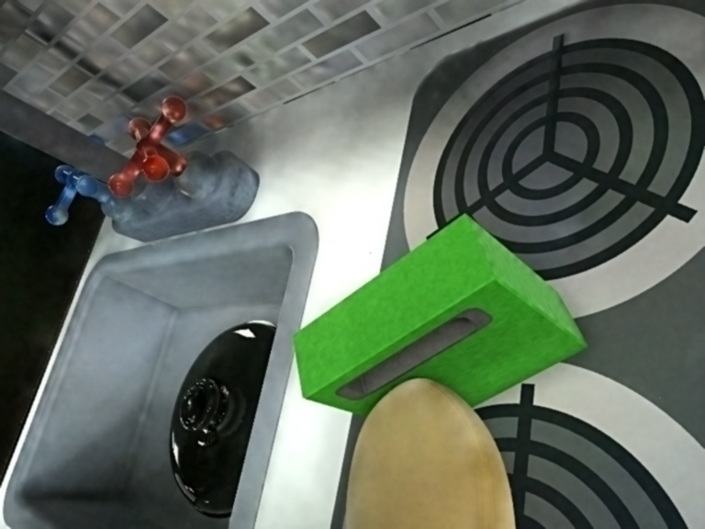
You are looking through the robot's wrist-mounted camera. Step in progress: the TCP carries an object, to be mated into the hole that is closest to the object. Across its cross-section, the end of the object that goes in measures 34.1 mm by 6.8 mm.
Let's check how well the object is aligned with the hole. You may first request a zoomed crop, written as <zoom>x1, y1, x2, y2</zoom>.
<zoom>250, 190, 560, 500</zoom>
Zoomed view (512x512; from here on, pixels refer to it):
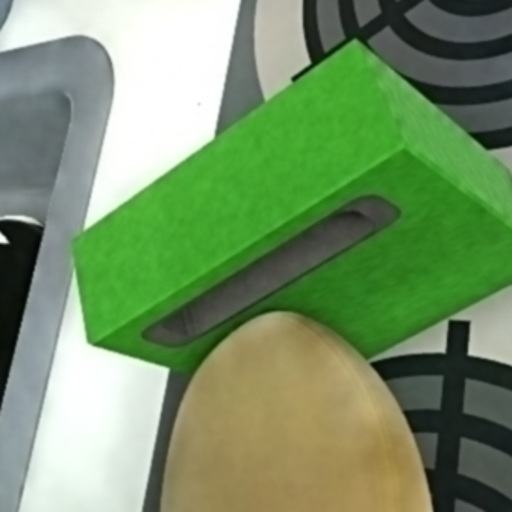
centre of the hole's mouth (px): (264, 277)
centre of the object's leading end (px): (239, 335)
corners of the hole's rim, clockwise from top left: (155, 326), (349, 206), (382, 225), (192, 338)
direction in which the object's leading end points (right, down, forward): [-0.15, -0.66, 0.74]
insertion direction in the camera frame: [-0.21, -0.75, 0.62]
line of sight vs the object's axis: 56°
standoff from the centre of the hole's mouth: 1.4 mm
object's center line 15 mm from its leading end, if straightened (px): (265, 426)
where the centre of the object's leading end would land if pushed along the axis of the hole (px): (237, 327)
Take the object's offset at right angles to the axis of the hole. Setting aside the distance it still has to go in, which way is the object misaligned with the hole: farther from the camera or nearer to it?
Farther
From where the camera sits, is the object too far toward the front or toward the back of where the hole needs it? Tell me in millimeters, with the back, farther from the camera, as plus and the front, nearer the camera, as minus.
+13.3 mm
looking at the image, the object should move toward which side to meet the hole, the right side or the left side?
the right side
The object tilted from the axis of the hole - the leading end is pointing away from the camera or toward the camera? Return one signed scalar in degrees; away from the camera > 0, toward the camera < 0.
+9
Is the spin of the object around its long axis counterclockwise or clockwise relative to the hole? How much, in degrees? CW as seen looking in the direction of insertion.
counterclockwise, 7°
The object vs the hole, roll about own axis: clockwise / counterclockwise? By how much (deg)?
counterclockwise, 7°
